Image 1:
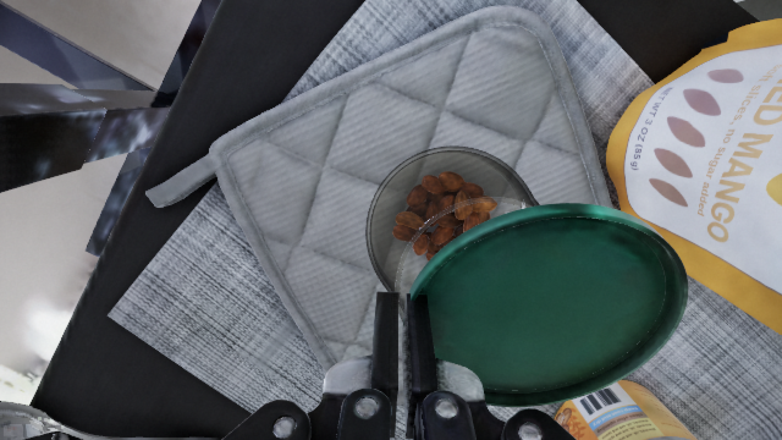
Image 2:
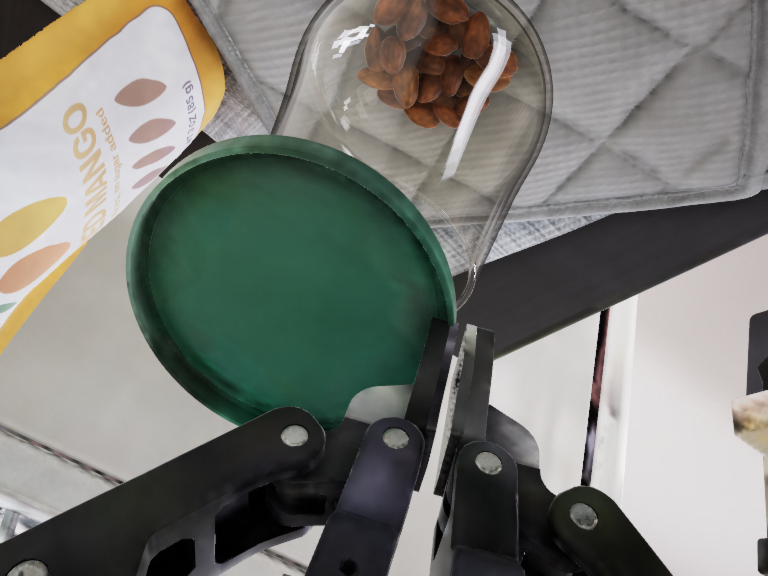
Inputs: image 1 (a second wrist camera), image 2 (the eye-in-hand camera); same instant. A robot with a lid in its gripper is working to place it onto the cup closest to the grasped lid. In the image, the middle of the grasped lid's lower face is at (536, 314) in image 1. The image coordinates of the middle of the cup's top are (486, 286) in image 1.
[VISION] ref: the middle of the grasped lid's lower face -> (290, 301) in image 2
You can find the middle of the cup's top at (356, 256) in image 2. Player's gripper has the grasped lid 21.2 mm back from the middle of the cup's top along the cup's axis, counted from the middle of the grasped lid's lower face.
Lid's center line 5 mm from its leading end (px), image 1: (540, 326)
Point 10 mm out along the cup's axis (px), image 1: (493, 297)
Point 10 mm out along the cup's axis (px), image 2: (344, 282)
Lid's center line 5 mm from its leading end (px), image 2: (284, 311)
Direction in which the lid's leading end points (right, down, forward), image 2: [0.21, -0.51, 0.83]
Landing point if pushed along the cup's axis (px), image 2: (317, 243)
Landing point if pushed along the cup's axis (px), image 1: (516, 289)

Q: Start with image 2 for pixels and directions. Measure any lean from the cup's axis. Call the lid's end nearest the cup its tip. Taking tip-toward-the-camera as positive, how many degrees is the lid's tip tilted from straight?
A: -22 degrees

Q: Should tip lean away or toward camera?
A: toward

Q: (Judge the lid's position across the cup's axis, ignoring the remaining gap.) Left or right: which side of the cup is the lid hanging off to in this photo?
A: left

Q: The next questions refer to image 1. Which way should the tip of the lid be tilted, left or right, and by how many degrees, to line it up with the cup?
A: Left, 2 degrees

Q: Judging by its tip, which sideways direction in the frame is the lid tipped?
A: Right
